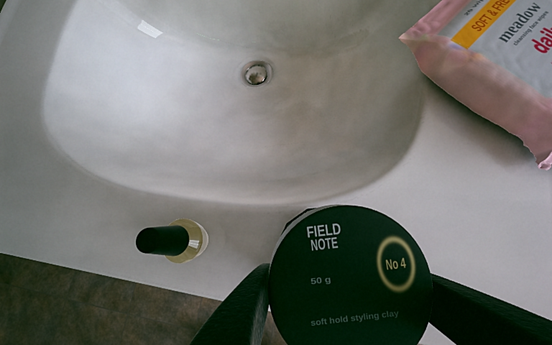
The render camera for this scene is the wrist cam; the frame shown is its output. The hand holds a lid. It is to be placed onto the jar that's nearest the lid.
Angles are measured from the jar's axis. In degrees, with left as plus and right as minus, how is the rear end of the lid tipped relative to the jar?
-7°
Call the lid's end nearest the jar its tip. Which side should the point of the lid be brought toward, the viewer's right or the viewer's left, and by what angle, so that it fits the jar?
The viewer's right, 7°
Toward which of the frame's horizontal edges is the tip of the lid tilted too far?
Toward the top edge
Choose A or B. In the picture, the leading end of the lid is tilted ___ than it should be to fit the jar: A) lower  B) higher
B
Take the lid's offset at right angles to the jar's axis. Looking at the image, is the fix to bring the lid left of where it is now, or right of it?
The fix is to bring it left.
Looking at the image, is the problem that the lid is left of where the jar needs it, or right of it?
It's right of it.
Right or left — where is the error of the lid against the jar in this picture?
Right
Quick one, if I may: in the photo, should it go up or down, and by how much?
Up, 6 mm
